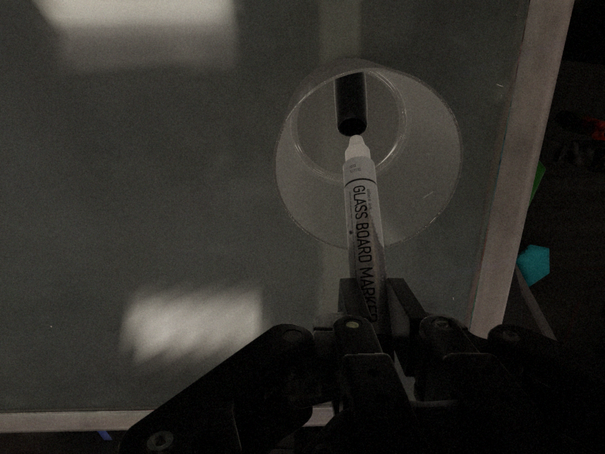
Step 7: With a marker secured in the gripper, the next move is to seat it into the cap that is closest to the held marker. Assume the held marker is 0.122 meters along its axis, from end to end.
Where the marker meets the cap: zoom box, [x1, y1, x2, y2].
[310, 120, 410, 220]
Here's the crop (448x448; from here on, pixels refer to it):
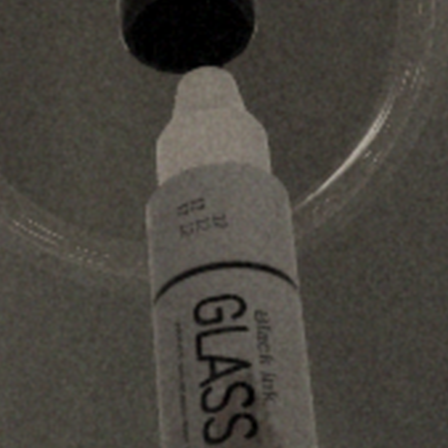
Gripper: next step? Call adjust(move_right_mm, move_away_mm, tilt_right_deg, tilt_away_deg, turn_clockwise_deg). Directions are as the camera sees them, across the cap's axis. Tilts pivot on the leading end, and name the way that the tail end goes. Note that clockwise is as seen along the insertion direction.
adjust(-1.5, 0.6, -1, 1, 0)
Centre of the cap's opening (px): (188, 30)
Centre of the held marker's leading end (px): (202, 43)
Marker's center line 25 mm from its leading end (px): (217, 214)
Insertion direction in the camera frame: [0.01, -0.88, 0.47]
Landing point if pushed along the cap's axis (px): (201, 26)
